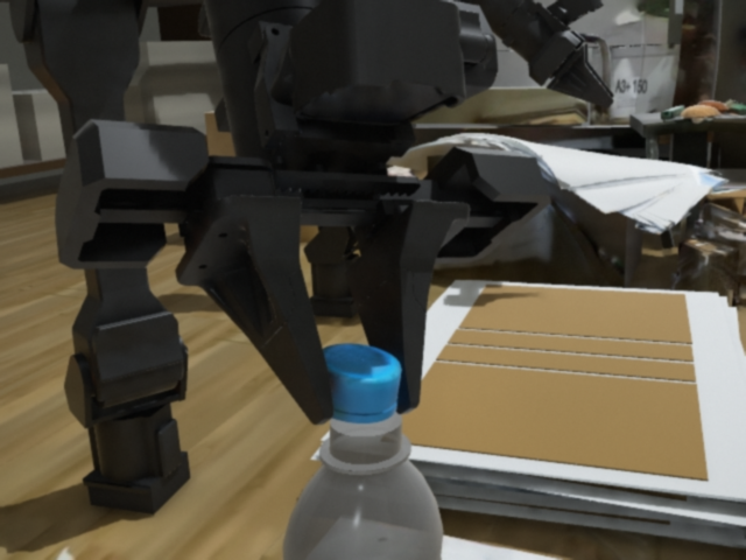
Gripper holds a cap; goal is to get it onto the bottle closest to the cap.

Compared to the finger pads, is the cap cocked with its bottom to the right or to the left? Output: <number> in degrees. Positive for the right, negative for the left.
1

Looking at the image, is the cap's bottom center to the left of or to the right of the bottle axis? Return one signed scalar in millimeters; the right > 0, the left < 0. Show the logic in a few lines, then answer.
Bottom at [352, 400], bottle at [366, 419]
Gap along the axis ≈ 6.8 mm
Pushed straight on, it lands at [353, 418]
Its miss has a component of 12.6 px to the left
Scale that way ≈ 2.77 px/mm
Offset = 12.6 / 2.77 = 4.5 mm
=> -4.5

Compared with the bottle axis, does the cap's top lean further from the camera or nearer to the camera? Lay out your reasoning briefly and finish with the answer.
Bottom at [352, 400]
10 mm back along its center line: [356, 375]
If it were straight, that would be at [351, 375]
The difference has a component of 0.6 px nearer to the camera
At about 1.1 px/mm, that's 0.6 / 1.1 = 0.5 mm
Its top leans asin(0.5 / 10) = 3° that way, so its bottom points further from the camera
=> nearer
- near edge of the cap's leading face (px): [352, 423]
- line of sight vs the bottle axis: 64°
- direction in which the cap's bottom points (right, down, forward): [-0.14, 0.94, 0.32]
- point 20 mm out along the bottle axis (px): [363, 367]
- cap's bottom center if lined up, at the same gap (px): [365, 402]
